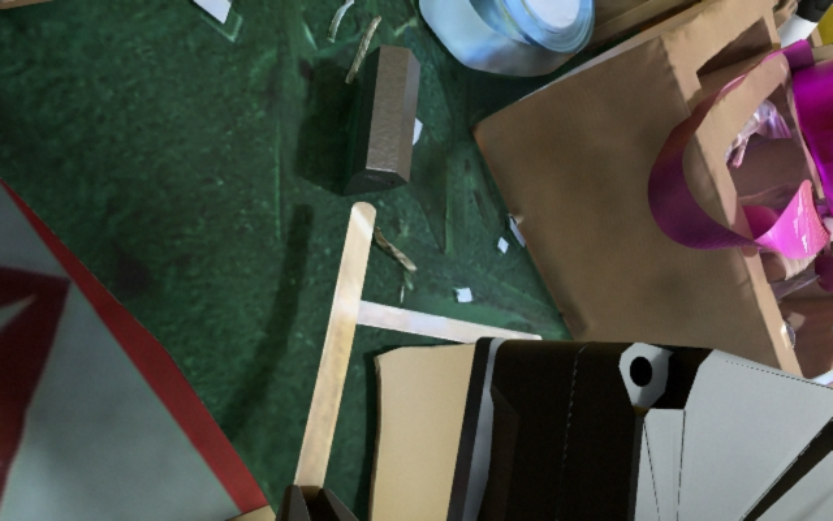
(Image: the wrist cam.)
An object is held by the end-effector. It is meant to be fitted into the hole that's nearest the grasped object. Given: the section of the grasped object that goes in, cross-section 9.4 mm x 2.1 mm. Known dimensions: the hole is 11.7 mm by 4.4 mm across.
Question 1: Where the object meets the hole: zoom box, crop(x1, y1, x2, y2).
crop(300, 120, 460, 280)
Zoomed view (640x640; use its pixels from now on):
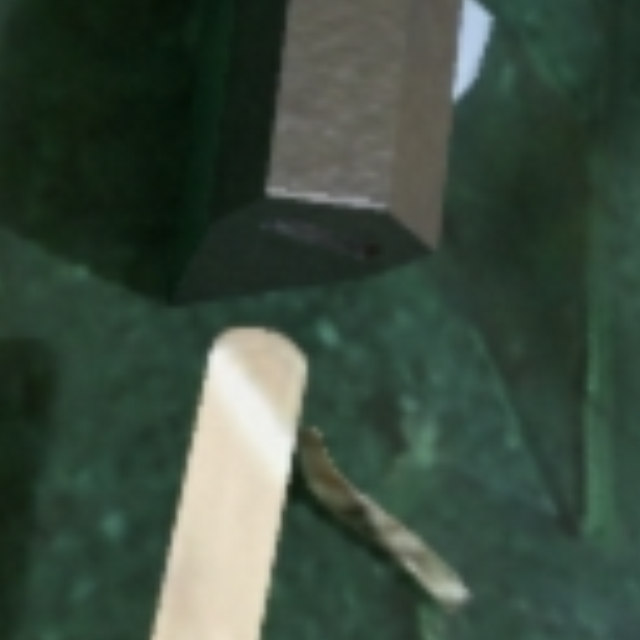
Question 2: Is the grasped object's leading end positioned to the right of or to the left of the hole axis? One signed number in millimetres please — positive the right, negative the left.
-4
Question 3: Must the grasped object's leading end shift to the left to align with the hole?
No
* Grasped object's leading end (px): (263, 333)
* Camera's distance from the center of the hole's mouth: 19.1 cm
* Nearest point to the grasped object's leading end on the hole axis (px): (311, 344)
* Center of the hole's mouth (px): (323, 237)
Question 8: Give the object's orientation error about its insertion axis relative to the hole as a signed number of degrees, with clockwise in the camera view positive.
-23°
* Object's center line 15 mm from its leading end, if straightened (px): (245, 492)
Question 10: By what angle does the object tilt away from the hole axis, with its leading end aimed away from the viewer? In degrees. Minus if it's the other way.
+3
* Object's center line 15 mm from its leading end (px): (231, 487)
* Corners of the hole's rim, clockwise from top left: (257, 225), (282, 214), (388, 249), (362, 260)
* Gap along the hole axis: 10 mm
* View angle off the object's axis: 70 deg
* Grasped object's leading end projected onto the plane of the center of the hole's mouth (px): (276, 226)
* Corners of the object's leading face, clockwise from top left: (225, 320), (305, 339), (302, 346), (222, 327)
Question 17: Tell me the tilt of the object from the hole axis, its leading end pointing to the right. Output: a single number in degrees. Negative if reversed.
+5
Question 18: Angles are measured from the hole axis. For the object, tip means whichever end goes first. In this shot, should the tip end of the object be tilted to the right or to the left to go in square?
It should be tilted to the left.
